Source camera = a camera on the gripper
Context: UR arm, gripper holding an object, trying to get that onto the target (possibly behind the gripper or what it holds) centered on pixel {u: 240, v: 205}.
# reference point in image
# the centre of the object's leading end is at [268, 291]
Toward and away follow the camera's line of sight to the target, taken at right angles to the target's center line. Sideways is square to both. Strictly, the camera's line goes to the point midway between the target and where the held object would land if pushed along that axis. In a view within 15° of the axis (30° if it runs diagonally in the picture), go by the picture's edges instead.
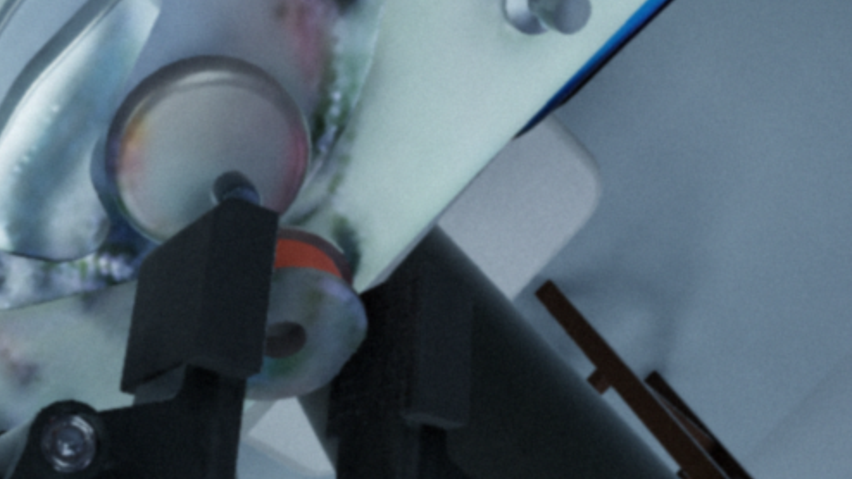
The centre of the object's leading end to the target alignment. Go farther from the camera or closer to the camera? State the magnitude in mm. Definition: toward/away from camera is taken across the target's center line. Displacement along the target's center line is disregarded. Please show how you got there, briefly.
Leading end at [268, 291], target at [240, 205]
Gap along the axis ≈ 5.2 mm
Pushed straight on, it lands at [257, 271]
Its miss has a component of 66.1 px farther from the camera
Scale that way ≈ 6.78 px/mm
Offset = 66.1 / 6.78 = 9.7 mm
=> Closer, 9.7 mm

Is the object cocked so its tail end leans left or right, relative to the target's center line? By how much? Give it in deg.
Left, 11 deg

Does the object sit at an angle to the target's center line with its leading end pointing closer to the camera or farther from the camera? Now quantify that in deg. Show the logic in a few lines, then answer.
If it were straight, the object would be seen about 34° from end-on
It's seen about 42° from end-on
Its tail end leans 42 - 34 = 8° farther from the camera, so its leading end points closer to the camera
=> Closer, 8 deg

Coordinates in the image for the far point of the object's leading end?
[301, 342]

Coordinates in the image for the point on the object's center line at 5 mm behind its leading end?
[274, 318]

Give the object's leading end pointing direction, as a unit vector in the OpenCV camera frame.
[-0.22, -0.63, 0.75]
